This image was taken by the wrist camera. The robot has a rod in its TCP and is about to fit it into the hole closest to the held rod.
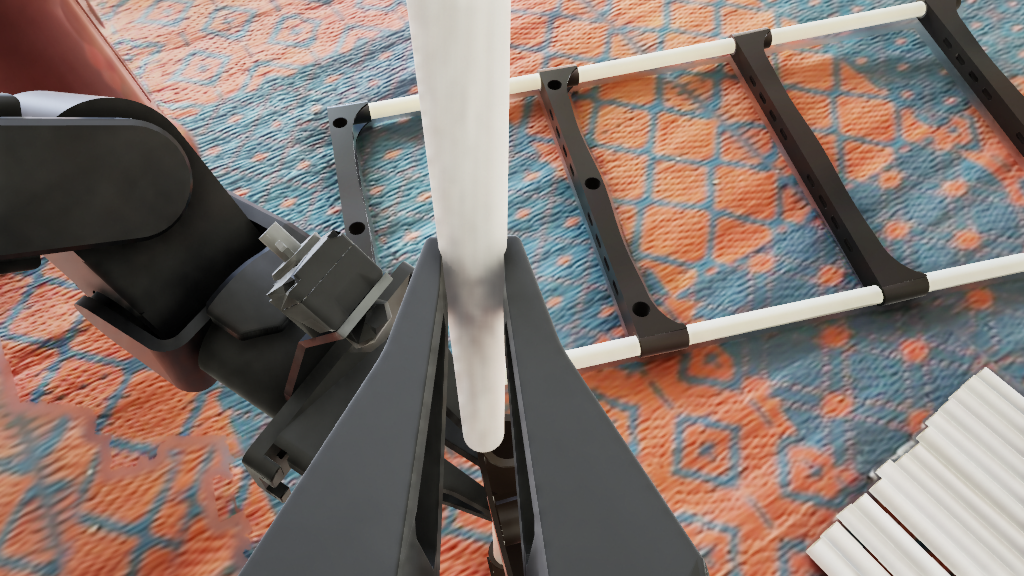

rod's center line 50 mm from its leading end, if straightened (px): [478, 364]
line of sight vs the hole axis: 20.1°
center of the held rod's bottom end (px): [483, 432]
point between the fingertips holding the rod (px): [473, 252]
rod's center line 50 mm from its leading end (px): [479, 366]
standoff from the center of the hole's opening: 13 mm
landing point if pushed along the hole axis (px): [484, 446]
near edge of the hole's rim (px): [507, 459]

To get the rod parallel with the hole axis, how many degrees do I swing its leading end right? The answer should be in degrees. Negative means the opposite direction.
0.3

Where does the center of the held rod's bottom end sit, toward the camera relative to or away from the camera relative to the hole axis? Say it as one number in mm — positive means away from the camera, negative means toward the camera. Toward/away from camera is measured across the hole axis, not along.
-2

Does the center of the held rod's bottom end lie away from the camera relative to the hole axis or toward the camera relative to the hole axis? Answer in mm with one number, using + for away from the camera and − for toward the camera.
-2
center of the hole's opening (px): [507, 439]

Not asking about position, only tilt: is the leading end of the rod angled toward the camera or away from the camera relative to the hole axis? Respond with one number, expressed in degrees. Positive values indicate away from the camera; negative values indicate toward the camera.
0.8
